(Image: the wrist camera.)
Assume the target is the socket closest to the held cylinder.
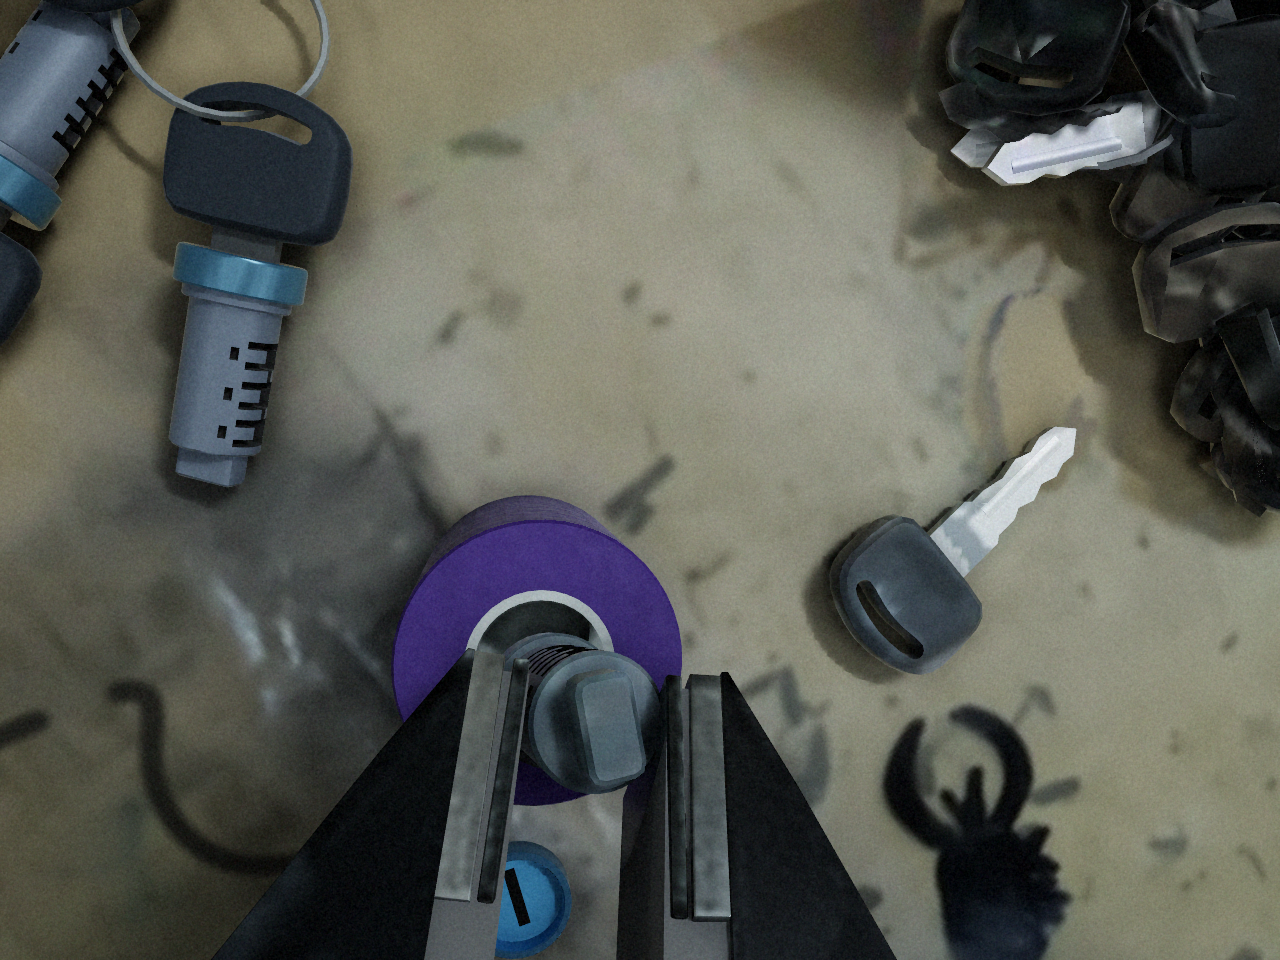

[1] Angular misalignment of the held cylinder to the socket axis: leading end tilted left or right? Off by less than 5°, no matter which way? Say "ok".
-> Left

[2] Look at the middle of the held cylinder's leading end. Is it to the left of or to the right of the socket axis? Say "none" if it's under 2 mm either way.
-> none

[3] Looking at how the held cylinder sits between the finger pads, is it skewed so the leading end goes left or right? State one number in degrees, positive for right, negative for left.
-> -9

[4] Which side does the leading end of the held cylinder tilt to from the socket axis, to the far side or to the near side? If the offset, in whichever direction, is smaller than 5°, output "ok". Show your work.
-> Leading end at (548, 696)
30 mm back along its center line: (609, 727)
If it were straight, that would be at (568, 798)
The difference has a component of 56.5 px to the near side
At about 11.66 px/mm, that's 56.5 / 11.66 = 4.8 mm
Its rear end leans asin(4.8 / 30) = 9° that way, so its leading end points to the far side
=> Far side

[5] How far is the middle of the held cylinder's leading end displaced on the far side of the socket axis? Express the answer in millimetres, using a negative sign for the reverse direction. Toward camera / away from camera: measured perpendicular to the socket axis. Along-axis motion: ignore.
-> +2.8

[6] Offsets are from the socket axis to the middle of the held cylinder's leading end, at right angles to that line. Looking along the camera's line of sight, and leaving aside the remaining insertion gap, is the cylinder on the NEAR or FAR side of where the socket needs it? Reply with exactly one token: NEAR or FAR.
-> FAR

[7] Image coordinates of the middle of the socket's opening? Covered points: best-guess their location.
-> (540, 665)

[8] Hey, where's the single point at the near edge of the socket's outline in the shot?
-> (527, 601)

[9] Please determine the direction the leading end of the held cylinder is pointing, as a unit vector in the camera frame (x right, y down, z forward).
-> [-0.26, 0.13, 0.96]

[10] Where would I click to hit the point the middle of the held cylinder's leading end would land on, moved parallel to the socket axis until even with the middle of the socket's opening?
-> (546, 687)

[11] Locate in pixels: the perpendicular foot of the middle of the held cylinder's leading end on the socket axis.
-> (541, 673)
